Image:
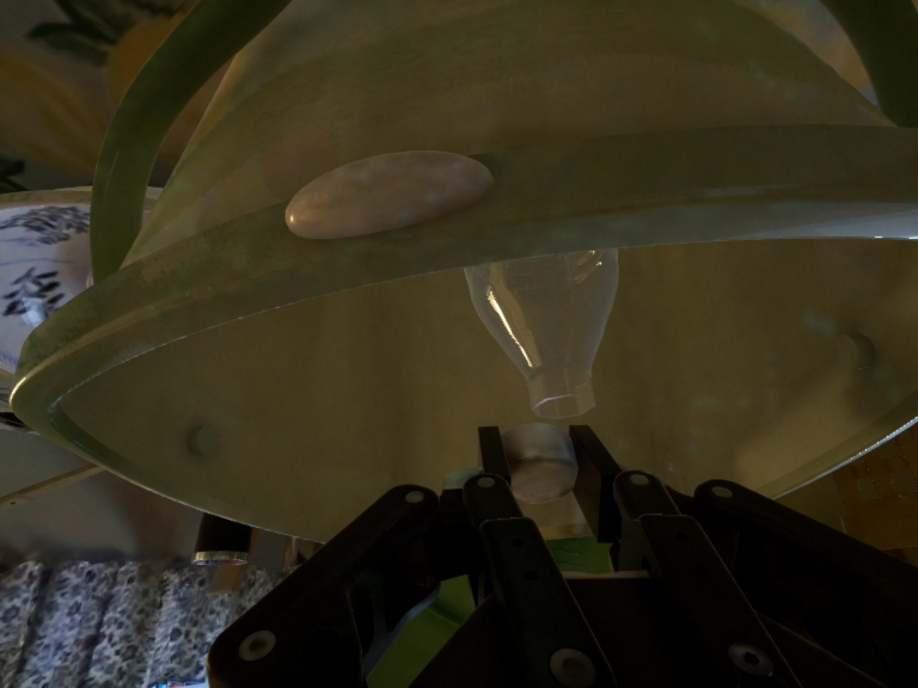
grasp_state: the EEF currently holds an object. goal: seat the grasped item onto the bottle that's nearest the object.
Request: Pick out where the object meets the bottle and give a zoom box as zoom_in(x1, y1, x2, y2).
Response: zoom_in(410, 340, 620, 550)
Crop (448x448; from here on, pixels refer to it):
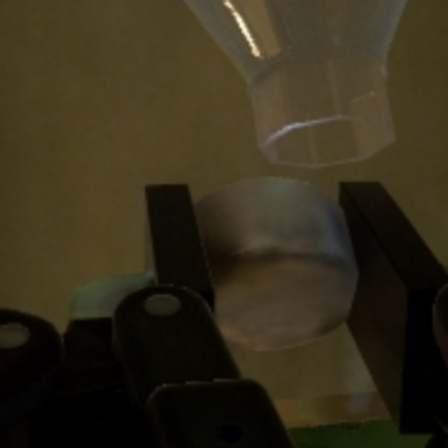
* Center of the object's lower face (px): [261, 229]
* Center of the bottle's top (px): [326, 143]
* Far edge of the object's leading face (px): [271, 279]
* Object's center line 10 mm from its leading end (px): [269, 281]
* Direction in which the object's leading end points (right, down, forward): [-0.02, -0.64, 0.77]
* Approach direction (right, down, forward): [-0.05, -0.87, 0.49]
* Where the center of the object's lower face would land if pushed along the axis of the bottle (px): [252, 161]
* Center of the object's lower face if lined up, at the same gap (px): [338, 214]

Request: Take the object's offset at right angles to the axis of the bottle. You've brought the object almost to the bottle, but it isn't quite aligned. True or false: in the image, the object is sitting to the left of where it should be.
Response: True

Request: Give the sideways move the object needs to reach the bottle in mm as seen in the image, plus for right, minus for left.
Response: +12.7 mm

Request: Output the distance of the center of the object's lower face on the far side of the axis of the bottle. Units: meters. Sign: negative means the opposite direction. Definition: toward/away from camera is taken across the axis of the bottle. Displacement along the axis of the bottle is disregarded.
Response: 0.0042

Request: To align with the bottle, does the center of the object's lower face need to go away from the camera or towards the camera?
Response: Towards

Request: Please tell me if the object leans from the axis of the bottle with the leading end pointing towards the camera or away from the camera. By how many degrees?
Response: 21° away

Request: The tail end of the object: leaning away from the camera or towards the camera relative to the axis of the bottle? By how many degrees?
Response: 21° towards
